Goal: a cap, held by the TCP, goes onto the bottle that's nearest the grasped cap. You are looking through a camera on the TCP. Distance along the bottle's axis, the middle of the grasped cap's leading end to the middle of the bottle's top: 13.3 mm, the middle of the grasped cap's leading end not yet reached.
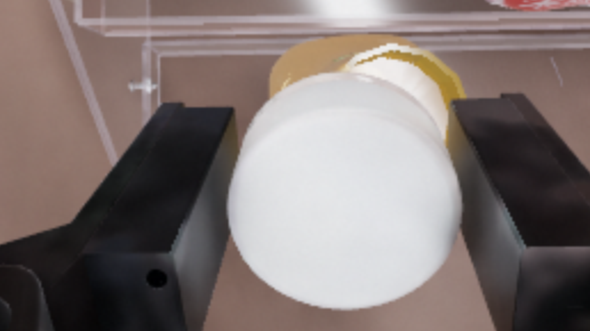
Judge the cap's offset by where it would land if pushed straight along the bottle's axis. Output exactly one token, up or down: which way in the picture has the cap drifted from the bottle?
down
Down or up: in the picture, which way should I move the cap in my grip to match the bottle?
up
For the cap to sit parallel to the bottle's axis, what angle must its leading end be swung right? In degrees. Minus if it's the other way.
-5
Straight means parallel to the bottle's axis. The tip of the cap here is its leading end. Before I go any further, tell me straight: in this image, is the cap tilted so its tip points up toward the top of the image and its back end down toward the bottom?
Yes
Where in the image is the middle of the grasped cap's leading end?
[342, 168]
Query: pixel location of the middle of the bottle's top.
[397, 119]
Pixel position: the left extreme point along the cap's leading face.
[240, 164]
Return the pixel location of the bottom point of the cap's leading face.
[342, 253]
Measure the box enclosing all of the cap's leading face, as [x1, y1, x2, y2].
[240, 71, 446, 253]
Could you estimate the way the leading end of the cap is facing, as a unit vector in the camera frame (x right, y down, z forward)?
[0.03, -0.35, 0.94]
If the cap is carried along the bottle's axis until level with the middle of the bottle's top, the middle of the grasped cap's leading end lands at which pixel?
[336, 163]
